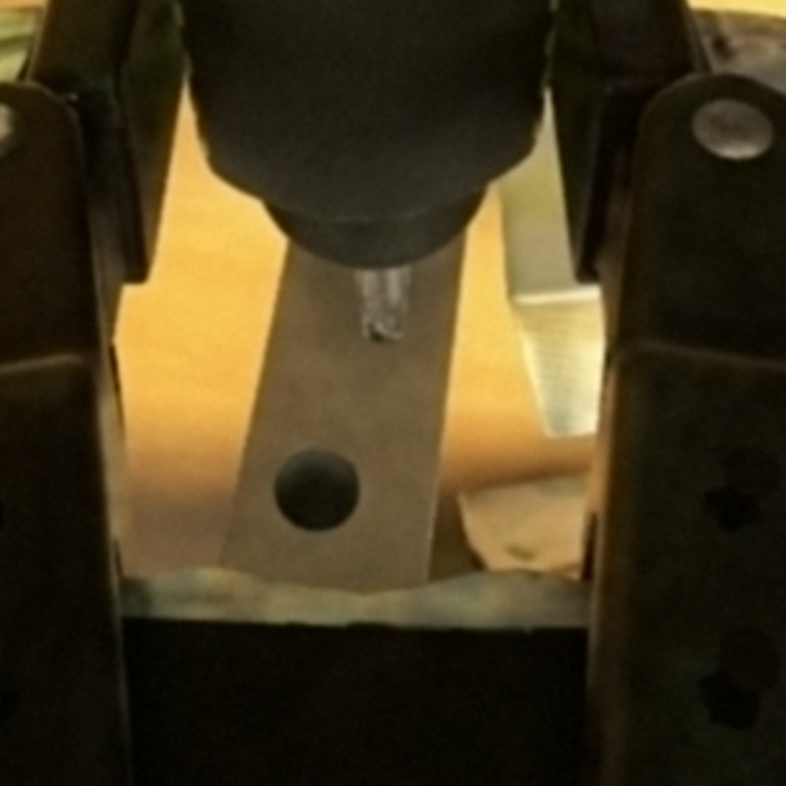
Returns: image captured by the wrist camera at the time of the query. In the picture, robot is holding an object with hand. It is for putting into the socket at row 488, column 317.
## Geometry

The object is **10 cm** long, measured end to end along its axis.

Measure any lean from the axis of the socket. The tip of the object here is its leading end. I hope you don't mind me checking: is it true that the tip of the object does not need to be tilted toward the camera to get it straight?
No
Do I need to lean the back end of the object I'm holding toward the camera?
No.
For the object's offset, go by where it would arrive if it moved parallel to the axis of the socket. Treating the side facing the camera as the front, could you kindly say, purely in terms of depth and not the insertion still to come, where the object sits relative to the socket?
Behind it
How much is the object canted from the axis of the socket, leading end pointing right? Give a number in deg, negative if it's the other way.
4
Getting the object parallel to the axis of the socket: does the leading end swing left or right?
left
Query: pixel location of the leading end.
(386, 339)
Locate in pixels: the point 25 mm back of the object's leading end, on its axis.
(381, 245)
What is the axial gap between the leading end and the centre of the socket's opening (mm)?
4.9
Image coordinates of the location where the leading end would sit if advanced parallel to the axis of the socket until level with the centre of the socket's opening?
(383, 359)
